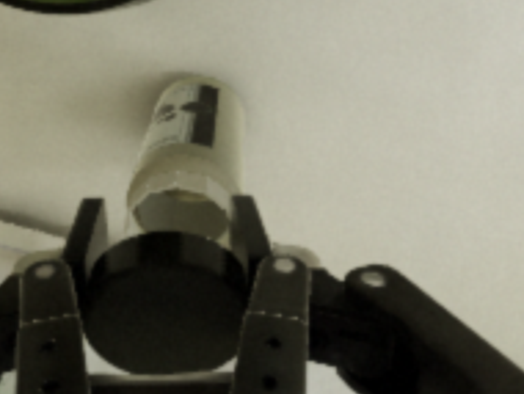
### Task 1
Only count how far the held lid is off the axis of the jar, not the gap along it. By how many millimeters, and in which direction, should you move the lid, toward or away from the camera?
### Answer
6 mm away from the camera
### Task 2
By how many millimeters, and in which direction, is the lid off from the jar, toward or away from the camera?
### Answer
6 mm toward the camera
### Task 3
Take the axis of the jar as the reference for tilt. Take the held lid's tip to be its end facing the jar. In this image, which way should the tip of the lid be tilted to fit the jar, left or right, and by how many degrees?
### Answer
Right, 7 degrees
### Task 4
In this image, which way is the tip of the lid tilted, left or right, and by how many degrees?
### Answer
Left, 7 degrees
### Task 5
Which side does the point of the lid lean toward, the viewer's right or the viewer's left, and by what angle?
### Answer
The viewer's left, 7°
